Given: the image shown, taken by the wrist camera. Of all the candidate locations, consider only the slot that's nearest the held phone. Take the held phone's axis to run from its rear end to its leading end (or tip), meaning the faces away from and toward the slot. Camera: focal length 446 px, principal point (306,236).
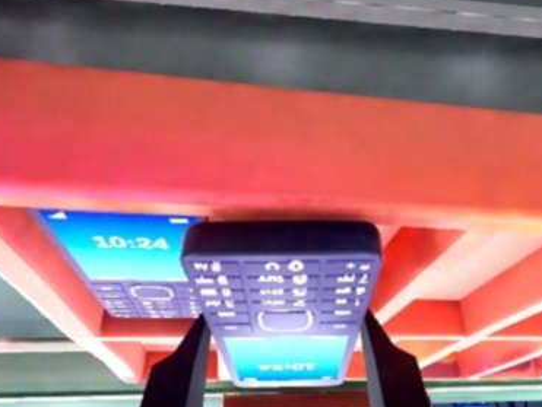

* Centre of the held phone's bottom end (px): (286,310)
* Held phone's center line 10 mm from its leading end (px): (286,334)
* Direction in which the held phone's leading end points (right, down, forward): [-0.02, -0.84, 0.54]
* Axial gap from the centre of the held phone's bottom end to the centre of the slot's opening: 9 mm
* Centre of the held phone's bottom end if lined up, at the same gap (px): (322,318)
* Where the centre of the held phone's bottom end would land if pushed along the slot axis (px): (286,287)
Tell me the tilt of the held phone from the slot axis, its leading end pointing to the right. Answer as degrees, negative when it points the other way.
+1
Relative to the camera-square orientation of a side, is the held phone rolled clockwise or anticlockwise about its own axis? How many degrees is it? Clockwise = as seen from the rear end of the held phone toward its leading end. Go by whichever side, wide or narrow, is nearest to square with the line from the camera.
1 degree anticlockwise
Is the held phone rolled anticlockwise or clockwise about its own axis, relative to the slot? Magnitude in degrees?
9 degrees anticlockwise
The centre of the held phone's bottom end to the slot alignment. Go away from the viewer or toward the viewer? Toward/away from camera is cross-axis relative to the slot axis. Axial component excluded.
Away
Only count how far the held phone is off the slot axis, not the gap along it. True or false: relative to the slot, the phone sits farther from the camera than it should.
False
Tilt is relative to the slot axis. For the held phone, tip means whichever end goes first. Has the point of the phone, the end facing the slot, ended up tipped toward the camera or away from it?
Away from it
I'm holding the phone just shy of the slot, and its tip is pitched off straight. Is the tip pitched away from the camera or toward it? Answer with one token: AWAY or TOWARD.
AWAY
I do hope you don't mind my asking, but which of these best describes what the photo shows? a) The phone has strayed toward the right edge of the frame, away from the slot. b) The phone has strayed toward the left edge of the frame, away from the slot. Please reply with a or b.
b
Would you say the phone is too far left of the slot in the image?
Yes
